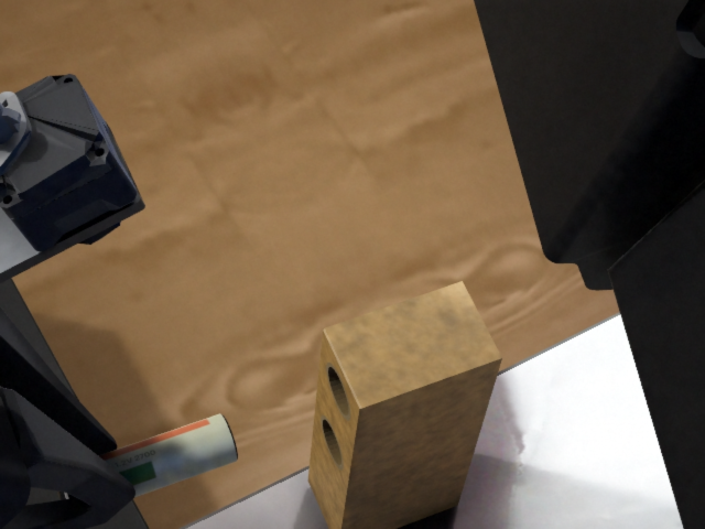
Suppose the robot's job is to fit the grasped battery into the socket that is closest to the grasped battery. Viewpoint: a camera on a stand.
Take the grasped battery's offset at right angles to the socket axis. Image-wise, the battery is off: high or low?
Low

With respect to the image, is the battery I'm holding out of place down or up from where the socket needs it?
down
